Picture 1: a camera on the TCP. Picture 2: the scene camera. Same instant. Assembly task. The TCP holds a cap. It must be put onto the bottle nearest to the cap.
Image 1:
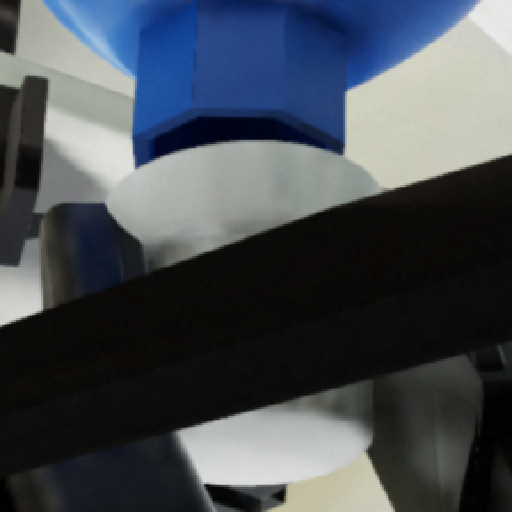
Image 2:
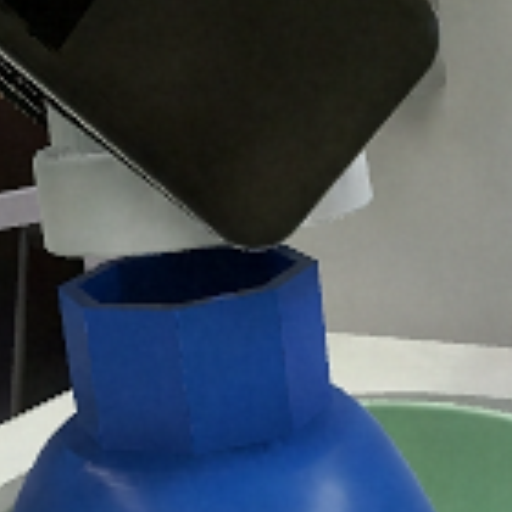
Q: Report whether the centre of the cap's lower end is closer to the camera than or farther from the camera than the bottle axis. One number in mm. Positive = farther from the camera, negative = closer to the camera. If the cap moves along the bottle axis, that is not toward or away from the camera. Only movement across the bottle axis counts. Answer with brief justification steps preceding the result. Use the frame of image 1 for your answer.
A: Image 1: leading end at [241, 204], bottle at [237, 161]
Image 2: leading end at [208, 227], bottle at [185, 273]
Let g be the gap along the axis, d the offset away from image 1's camera, and s the offset to the right in image 1
s ≈ 0.5 mm
In image 1 it looks 3.9 mm out along the axis: 0.88 g + 0.48 d = 3.9
In image 2 it looks 2.1 mm across the axis (right is positive): 0.97 d - 0.26 s = 2.1
Solving: g = 3.2 mm, d = 2.3 mm
Final answer: +2.3
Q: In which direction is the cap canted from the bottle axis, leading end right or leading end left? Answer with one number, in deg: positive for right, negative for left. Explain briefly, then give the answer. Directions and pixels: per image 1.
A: Leading end at [241, 204]
20 mm back along its center line: [259, 412]
If it were straight, that would be at [232, 412]
The difference has a component of 26.7 px right
At about 11.85 px/mm, that's 26.7 / 11.85 = 2.3 mm
Its tail end leans asin(2.3 / 20) = 7° that way, so its leading end points left
Final answer: -7
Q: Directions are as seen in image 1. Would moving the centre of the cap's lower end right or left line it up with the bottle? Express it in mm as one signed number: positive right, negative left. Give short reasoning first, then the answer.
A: Leading end at [241, 204], bottle at [237, 161]
Gap along the axis ≈ 3.1 mm
Pushed straight on, it lands at [242, 174]
Its miss has a component of 5.7 px right
Scale that way ≈ 11.15 px/mm
Offset = 5.7 / 11.15 = 0.5 mm
Final answer: -0.5
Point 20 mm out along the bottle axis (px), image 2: [152, 15]
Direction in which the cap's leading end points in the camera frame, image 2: [0.17, 0.97, 0.15]
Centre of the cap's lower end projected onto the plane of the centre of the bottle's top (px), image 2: [213, 266]
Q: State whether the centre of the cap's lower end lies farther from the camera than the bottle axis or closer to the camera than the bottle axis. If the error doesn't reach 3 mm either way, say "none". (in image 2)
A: none
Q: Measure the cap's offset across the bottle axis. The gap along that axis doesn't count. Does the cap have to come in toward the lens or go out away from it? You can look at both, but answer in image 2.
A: in
